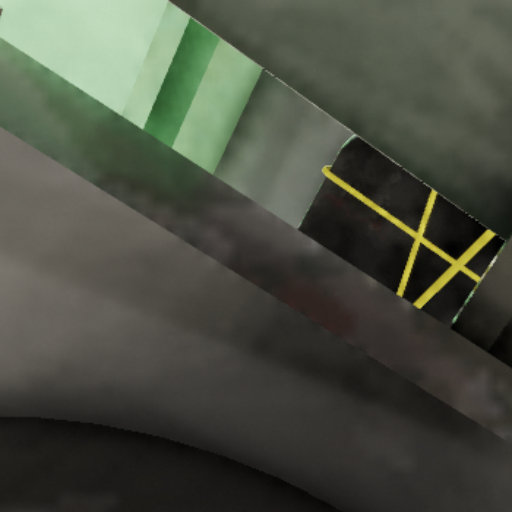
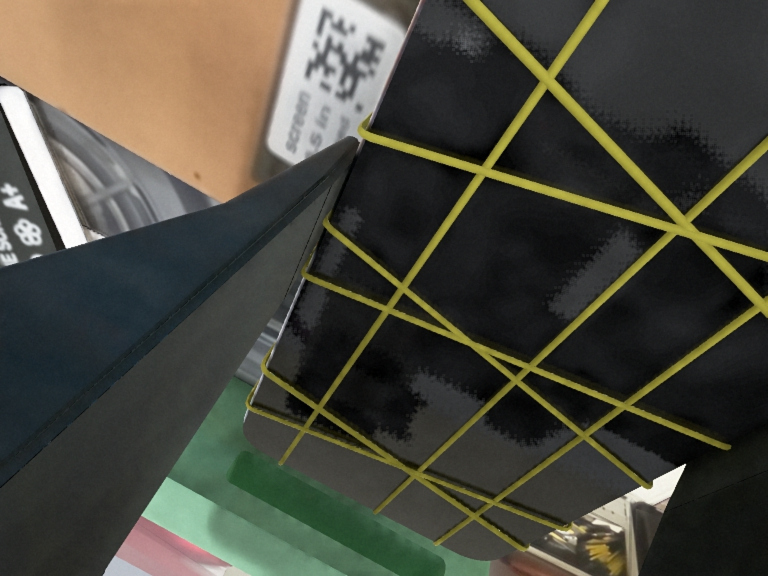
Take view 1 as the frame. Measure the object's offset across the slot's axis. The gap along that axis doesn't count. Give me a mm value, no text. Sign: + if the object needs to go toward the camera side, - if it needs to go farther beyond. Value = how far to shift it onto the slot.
-4
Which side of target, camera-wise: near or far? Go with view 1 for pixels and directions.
Near.
